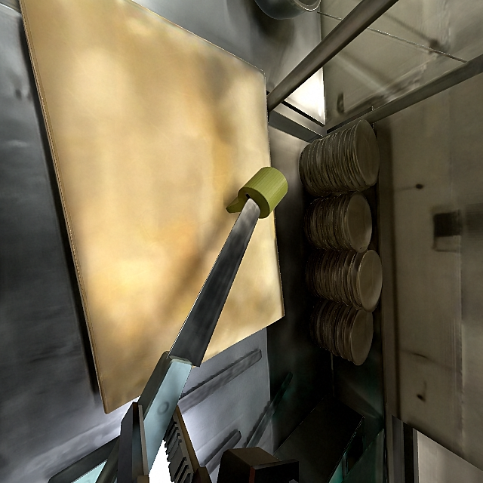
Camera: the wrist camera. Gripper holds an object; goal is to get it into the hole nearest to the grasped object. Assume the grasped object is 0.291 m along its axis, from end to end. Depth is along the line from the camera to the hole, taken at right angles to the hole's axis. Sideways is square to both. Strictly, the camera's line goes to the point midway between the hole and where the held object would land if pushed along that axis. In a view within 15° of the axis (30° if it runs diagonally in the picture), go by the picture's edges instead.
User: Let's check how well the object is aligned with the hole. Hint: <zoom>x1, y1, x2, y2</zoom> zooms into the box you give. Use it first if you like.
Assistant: <zoom>190, 170, 300, 280</zoom>
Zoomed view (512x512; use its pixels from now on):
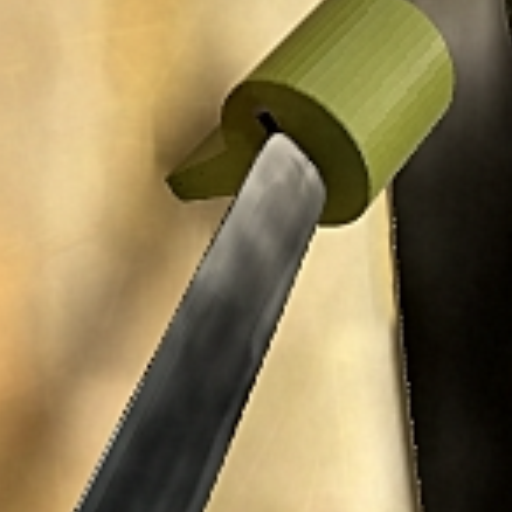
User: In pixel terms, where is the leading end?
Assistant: x=302, y=155
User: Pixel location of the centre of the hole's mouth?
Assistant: x=292, y=159
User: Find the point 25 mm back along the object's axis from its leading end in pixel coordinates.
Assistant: x=269, y=230
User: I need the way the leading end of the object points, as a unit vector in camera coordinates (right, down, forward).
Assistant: [0.36, -0.83, 0.43]
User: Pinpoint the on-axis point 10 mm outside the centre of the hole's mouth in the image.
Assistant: x=271, y=182
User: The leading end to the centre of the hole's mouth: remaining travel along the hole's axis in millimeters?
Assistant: 3 mm
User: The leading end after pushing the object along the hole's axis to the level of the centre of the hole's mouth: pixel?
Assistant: x=309, y=148
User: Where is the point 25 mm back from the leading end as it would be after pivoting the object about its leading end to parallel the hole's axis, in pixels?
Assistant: x=247, y=217
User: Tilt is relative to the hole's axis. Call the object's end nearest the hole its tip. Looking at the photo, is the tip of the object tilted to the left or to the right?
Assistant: To the left.
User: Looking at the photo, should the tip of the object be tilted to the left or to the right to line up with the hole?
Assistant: To the right.
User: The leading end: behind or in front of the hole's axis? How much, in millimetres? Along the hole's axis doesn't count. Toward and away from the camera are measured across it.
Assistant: In front, 8 mm
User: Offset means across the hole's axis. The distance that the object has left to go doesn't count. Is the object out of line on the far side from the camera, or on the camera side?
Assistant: On the camera side, 8 mm.
